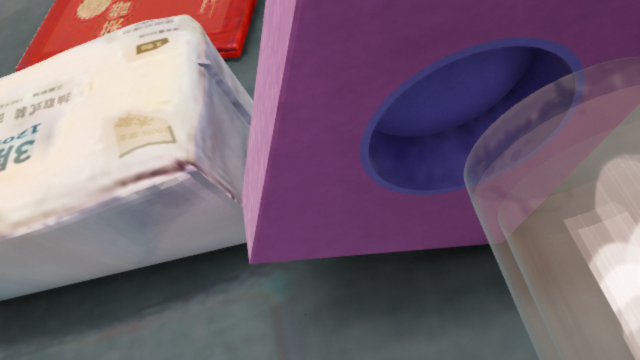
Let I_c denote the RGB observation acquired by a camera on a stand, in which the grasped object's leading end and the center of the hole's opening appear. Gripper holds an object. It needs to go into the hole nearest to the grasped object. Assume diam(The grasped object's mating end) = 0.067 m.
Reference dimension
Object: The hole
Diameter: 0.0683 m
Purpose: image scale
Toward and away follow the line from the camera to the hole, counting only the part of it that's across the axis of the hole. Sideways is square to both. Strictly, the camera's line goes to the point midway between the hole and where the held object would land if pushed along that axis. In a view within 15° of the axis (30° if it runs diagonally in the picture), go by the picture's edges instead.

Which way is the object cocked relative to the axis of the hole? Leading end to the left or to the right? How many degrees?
right, 1°
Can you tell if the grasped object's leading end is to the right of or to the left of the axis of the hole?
right
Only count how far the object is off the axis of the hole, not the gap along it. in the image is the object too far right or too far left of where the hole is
too far right
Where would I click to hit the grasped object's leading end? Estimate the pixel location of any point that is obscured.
[570, 141]
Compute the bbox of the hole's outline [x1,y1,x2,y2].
[368, 46, 574, 190]
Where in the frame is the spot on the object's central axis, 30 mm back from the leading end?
[623, 226]
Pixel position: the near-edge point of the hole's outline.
[429, 73]
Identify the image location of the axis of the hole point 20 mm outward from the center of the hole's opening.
[493, 179]
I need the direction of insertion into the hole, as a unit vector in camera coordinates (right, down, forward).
[-0.19, -0.80, 0.56]
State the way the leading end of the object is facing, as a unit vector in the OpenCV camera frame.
[-0.18, -0.81, 0.56]
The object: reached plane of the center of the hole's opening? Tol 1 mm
no
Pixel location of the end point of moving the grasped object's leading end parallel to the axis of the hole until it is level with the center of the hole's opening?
[546, 103]
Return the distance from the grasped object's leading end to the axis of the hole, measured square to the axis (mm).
25 mm
